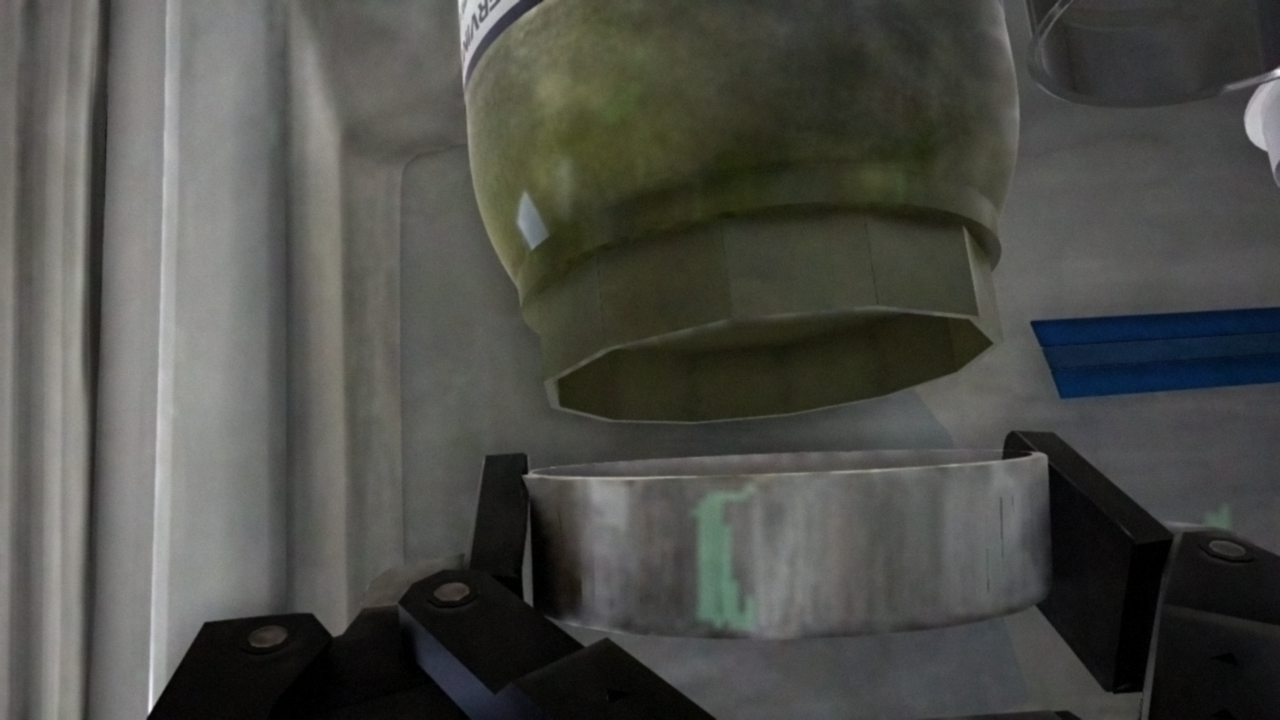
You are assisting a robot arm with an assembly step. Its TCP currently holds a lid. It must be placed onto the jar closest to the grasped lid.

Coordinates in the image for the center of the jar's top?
[767, 378]
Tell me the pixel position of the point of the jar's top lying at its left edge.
[547, 405]
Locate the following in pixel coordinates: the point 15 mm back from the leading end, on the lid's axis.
[779, 563]
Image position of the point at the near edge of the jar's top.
[760, 319]
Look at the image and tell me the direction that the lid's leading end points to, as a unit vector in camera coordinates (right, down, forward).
[-0.04, -1.00, 0.06]
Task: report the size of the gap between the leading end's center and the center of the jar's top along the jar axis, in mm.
12.6 mm
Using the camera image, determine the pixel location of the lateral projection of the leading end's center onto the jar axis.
[777, 460]
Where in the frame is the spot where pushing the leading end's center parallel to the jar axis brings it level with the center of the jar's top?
[764, 378]
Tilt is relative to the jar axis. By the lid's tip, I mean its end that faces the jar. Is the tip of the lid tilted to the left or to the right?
The tip is tilted to the right.
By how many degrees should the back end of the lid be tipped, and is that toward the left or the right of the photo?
4°, toward the right.
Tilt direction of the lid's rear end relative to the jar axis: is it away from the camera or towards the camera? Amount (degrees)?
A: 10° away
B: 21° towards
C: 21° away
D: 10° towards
A
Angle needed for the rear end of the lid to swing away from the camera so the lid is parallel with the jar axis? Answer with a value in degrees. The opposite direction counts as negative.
-10
